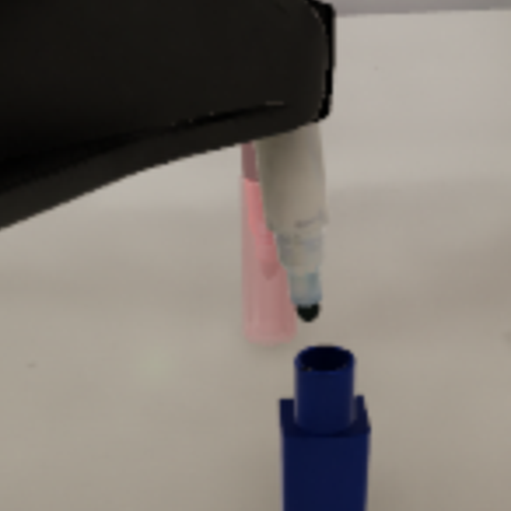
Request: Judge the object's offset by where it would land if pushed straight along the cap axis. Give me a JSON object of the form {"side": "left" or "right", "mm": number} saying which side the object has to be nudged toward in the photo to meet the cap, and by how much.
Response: {"side": "right", "mm": 2.2}
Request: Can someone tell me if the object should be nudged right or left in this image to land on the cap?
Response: It should be nudged right.
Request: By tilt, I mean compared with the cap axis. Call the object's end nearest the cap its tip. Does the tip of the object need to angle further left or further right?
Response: Further left
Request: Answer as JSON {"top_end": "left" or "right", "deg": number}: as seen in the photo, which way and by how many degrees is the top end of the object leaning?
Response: {"top_end": "left", "deg": 5.7}
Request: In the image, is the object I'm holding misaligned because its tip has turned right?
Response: Yes
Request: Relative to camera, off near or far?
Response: Far
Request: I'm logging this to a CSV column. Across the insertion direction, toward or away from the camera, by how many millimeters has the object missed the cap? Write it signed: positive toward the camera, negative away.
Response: -2.3
